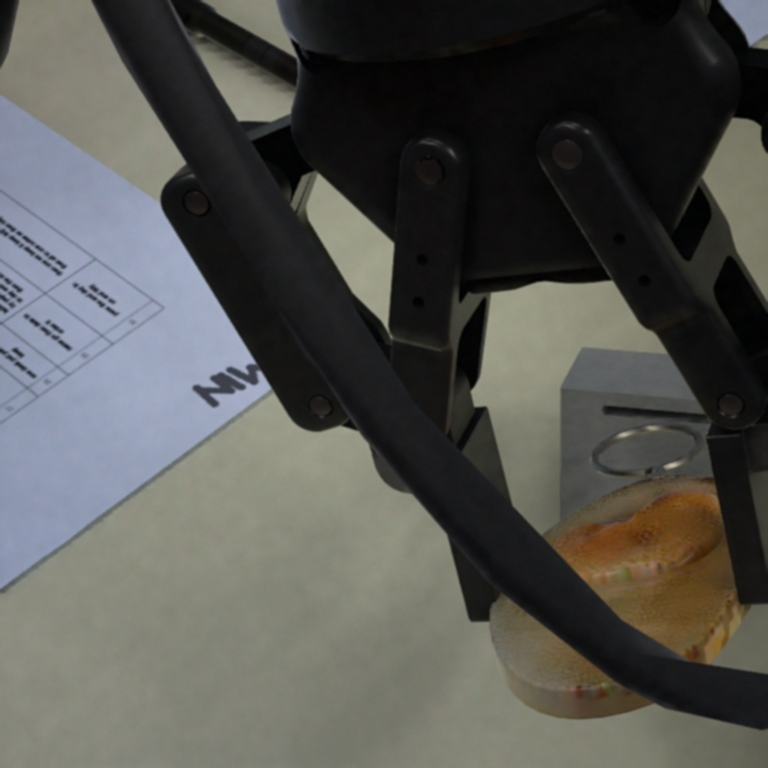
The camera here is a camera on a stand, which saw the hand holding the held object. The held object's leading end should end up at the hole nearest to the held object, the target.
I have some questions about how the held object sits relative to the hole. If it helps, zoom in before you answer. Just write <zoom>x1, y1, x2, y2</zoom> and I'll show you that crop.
<zoom>448, 300, 768, 620</zoom>
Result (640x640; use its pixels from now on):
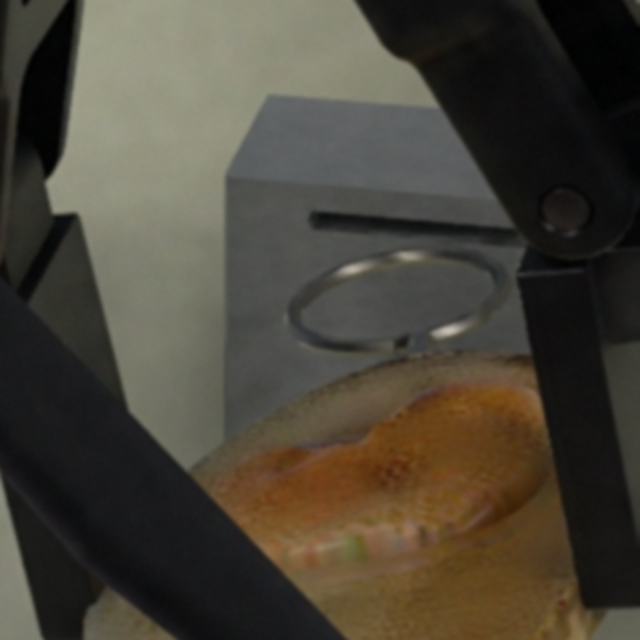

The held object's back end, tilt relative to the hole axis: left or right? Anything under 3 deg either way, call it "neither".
neither

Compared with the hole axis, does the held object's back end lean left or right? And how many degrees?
Right, 1 deg

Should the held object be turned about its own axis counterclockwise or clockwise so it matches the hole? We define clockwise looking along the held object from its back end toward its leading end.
Clockwise

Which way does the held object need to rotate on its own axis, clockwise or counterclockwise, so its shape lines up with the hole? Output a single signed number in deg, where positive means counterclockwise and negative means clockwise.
-11

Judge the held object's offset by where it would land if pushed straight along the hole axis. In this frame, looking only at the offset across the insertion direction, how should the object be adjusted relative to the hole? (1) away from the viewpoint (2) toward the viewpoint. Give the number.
1

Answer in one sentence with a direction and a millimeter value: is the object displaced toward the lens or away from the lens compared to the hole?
It is displaced 3 mm toward the lens.

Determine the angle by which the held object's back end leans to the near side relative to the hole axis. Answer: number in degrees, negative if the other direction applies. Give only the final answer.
-1
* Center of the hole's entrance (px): [418, 229]
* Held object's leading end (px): [416, 252]
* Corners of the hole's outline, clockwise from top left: [307, 210], [531, 229], [531, 249], [306, 229]
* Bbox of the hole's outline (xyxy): [306, 210, 531, 249]
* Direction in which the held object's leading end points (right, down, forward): [0.26, -0.40, 0.88]
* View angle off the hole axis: 25 deg
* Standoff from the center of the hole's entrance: 13 mm
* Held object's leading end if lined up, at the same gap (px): [399, 274]
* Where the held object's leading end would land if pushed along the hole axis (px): [435, 208]
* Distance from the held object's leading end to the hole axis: 4 mm
